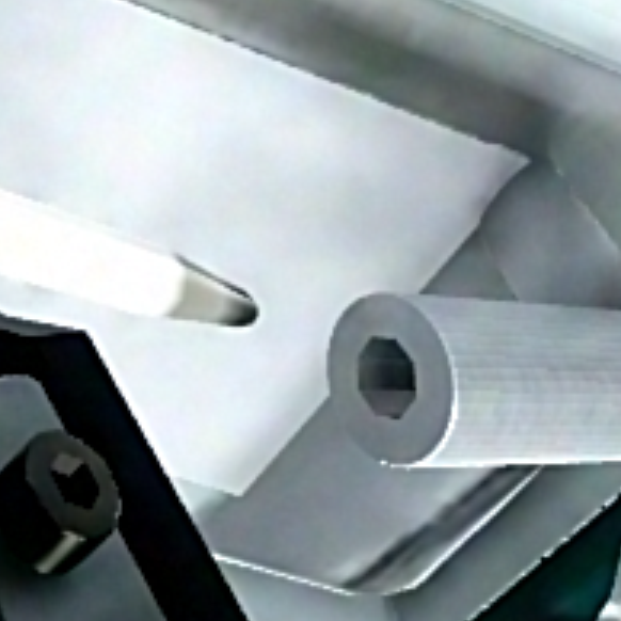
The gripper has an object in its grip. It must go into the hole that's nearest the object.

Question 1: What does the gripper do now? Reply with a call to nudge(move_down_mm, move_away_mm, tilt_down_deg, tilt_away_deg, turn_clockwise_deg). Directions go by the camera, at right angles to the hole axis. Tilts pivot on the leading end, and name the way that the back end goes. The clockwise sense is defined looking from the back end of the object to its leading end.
nudge(6.5, -0.4, 10, 6, 0)

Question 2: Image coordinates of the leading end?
(249, 312)

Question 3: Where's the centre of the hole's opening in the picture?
(385, 376)

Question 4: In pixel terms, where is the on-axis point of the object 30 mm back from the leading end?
(35, 242)

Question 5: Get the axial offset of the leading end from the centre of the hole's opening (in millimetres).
20.0 mm

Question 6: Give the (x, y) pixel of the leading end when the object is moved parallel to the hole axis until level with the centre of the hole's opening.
(378, 320)
